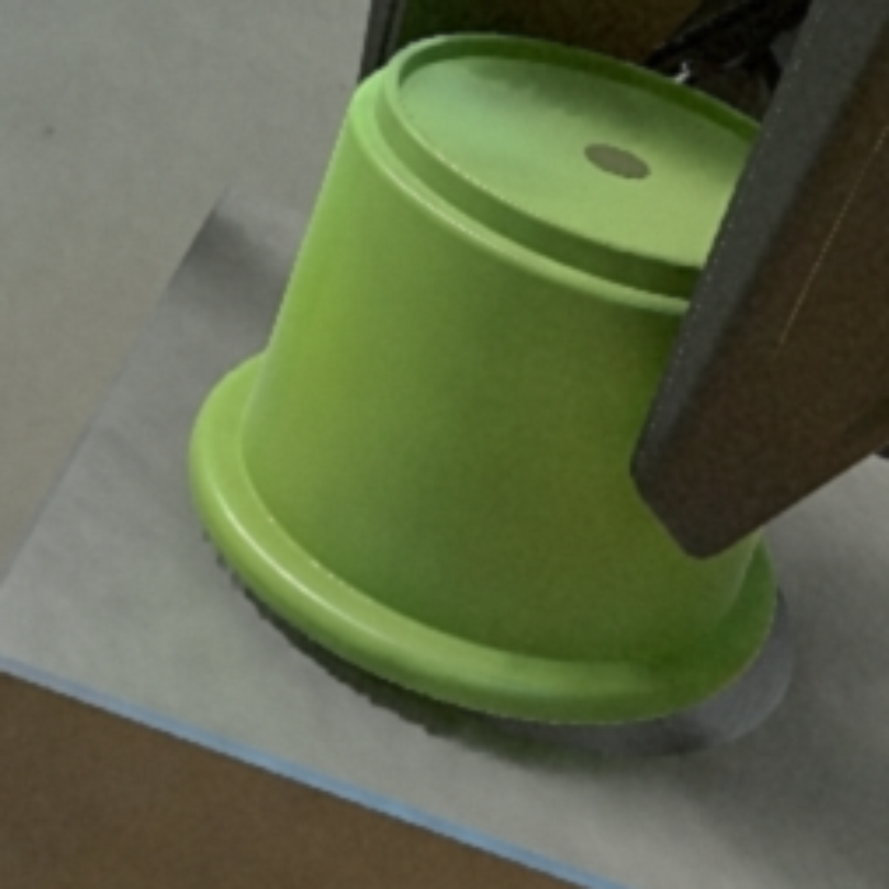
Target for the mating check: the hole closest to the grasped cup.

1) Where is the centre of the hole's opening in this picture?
(523, 535)
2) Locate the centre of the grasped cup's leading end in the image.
(485, 522)
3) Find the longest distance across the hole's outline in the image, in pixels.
609 px
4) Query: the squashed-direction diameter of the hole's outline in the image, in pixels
326 px
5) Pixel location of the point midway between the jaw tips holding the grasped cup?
(514, 363)
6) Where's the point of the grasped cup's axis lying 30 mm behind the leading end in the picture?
(600, 207)
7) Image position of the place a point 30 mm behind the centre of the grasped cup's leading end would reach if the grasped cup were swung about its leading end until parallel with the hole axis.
(633, 221)
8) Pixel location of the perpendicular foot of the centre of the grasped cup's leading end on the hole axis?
(533, 515)
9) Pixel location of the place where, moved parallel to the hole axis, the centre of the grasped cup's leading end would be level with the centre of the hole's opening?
(475, 542)
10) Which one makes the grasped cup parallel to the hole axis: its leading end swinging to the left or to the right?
left
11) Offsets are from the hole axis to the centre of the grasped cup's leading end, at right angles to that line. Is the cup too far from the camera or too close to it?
Too close to the camera, by 4.4 mm.
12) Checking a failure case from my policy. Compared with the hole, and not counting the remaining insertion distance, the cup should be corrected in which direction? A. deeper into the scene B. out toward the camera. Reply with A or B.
A
